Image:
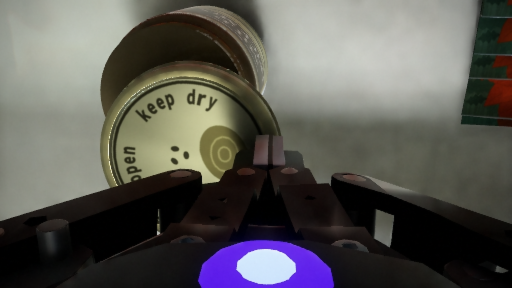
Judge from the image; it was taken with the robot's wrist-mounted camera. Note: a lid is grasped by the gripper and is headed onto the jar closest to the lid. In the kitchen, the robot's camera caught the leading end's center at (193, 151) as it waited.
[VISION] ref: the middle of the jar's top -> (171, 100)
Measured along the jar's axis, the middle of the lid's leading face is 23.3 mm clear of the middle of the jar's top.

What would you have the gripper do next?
Swing the lid's back end 3° to the left and 4° toward the bottom of the picture, pivoting on its leading end. Shift the lid 14.8 mm to the left and 14.8 mm toward the top of the picture. Then slide it straight on.
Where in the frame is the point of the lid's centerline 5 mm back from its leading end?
(190, 154)
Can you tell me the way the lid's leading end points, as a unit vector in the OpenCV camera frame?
[0.05, -0.28, 0.96]
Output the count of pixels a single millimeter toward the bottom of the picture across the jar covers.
2.2
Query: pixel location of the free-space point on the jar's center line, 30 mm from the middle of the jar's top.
(149, 120)
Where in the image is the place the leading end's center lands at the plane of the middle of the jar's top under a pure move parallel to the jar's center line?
(205, 133)
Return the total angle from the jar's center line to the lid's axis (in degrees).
5°
